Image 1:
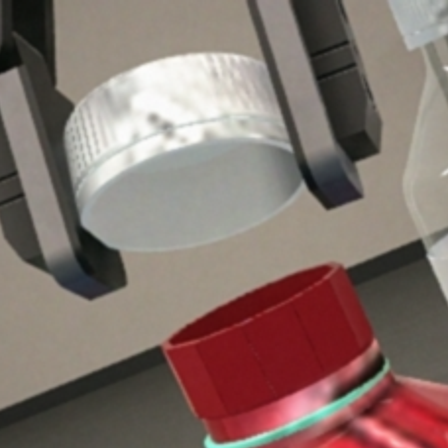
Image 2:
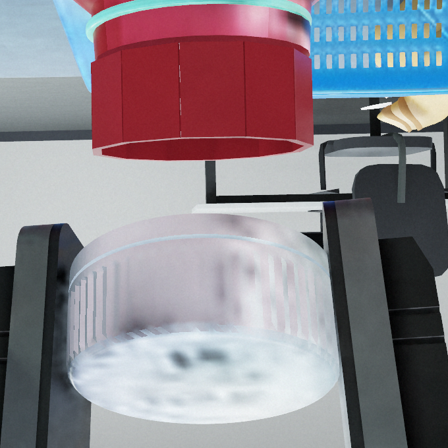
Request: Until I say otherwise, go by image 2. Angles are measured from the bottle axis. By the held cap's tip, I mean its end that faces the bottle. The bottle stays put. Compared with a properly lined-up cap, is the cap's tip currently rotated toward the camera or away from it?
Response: The tip is rotated 29.4° away from the camera.
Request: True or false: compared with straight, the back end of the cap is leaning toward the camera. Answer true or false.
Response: true
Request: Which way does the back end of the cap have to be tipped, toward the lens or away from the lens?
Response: Away from the lens
